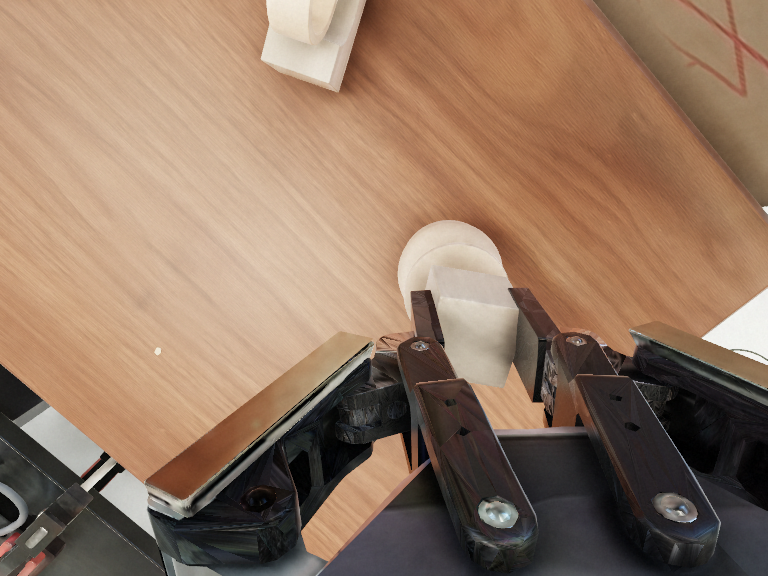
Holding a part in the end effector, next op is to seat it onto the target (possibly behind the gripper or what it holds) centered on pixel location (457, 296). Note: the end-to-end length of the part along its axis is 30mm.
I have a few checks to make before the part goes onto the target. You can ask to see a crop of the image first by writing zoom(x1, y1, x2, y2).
zoom(360, 220, 570, 430)
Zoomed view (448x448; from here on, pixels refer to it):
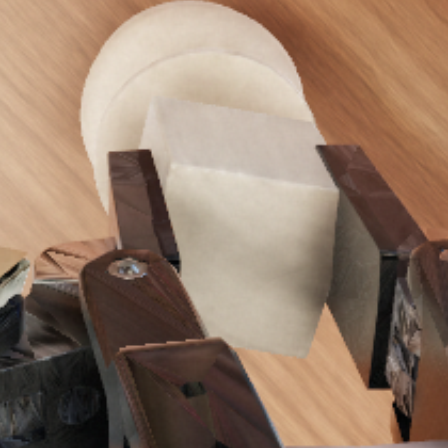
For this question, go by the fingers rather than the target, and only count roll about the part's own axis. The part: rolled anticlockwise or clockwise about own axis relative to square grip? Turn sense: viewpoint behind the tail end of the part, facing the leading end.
Clockwise
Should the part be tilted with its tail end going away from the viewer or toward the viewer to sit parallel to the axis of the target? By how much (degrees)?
8.1° toward
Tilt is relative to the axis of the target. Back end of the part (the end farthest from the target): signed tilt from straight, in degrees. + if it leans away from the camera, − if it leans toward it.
8.1°
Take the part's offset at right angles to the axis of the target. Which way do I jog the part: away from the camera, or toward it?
toward
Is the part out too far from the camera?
Yes
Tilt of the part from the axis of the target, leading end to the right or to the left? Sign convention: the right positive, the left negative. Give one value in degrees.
-0.3
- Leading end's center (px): (212, 182)
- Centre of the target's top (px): (207, 164)
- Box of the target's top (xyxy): [93, 51, 321, 269]
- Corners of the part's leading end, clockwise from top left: (152, 91), (314, 121), (269, 267), (116, 241)
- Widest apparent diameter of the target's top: 230 px
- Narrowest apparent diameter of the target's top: 217 px
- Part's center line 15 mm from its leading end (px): (225, 220)
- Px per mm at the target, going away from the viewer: 5.4
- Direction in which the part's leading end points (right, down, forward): [0.01, -0.37, 0.93]
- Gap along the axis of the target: 5.2 mm
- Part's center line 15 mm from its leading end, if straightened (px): (221, 209)
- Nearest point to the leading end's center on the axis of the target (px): (209, 172)
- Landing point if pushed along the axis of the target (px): (210, 174)
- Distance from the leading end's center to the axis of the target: 2.0 mm
